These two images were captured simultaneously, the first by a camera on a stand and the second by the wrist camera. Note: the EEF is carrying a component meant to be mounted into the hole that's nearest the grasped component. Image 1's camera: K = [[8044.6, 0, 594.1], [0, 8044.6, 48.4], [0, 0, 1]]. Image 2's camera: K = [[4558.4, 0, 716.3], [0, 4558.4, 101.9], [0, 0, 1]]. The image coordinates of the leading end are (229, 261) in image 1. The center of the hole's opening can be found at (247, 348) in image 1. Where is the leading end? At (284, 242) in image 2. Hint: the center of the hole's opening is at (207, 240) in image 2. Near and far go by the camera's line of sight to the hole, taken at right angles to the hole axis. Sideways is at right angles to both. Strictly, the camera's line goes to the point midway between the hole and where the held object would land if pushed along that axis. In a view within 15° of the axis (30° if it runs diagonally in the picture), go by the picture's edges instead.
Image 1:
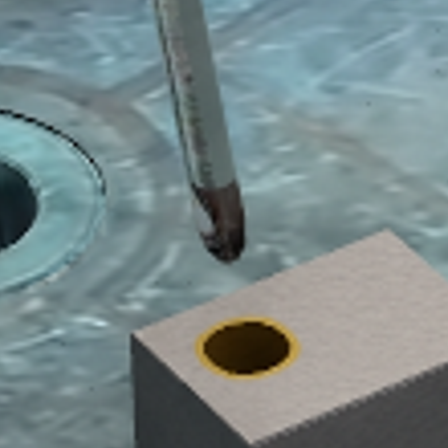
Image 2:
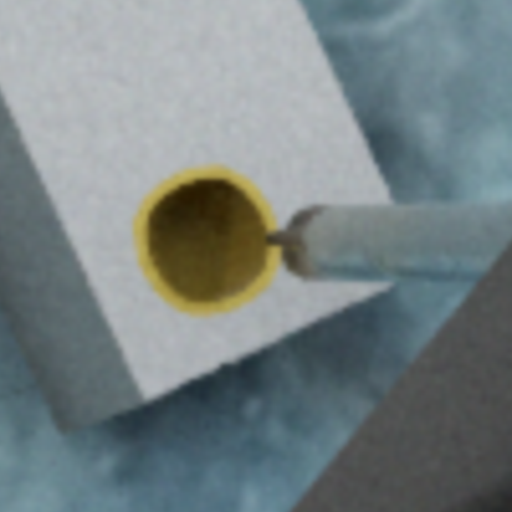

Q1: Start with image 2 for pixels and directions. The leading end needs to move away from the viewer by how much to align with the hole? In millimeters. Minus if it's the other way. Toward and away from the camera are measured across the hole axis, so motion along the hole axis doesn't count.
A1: -1.2

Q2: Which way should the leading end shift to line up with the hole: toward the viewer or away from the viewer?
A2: Toward

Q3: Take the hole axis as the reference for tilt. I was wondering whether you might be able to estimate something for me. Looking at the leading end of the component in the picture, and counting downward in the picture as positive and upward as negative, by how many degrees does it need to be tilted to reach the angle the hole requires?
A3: +8°

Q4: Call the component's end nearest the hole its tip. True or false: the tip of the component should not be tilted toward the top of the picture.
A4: True
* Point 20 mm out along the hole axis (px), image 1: (242, 213)
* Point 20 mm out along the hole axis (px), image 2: (273, 207)

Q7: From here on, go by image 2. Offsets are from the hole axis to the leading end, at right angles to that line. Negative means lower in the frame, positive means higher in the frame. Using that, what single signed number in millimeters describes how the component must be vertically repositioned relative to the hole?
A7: +2.8 mm

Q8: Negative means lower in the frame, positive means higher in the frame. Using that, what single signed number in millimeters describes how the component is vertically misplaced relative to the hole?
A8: -2.8 mm
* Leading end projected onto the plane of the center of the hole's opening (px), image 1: (232, 361)
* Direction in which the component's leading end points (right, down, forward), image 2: [-0.40, 0.03, 0.92]
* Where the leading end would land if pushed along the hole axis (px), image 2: (235, 265)
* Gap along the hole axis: 14.9 mm
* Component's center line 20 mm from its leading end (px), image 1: (202, 132)

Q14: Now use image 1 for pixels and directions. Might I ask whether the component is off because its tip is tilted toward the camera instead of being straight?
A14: No
